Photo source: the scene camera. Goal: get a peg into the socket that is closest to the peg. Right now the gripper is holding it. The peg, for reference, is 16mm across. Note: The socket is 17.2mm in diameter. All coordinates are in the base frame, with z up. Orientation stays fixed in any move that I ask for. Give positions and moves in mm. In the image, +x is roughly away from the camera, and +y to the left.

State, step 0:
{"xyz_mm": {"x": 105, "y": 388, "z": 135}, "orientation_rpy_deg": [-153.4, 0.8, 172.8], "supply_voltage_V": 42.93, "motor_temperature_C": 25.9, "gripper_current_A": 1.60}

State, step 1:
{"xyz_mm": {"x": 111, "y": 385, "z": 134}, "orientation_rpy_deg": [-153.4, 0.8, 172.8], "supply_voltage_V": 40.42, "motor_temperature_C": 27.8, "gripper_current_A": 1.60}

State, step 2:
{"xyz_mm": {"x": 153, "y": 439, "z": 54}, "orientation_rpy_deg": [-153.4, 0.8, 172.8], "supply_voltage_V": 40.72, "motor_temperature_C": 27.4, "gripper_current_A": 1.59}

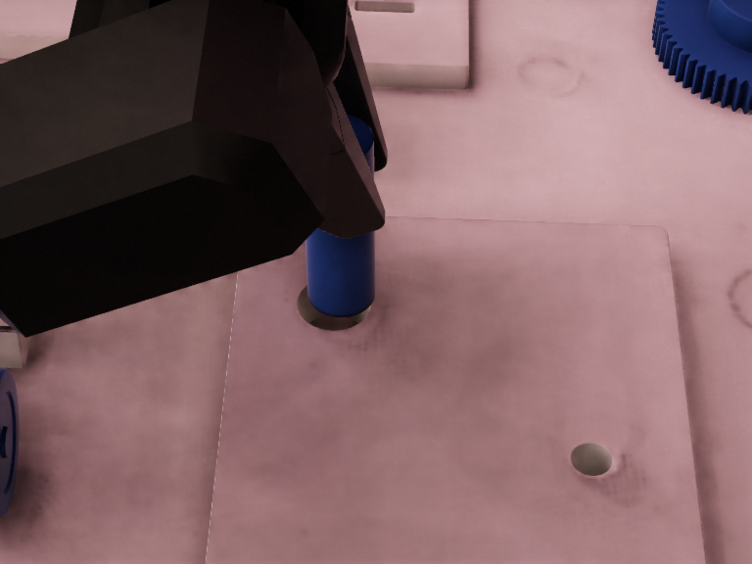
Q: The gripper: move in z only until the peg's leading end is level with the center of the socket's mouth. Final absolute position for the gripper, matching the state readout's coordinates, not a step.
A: {"x": 153, "y": 439, "z": 51}
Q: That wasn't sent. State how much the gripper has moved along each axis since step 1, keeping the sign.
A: {"x": 42, "y": 54, "z": -80}
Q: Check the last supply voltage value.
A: 40.72 V
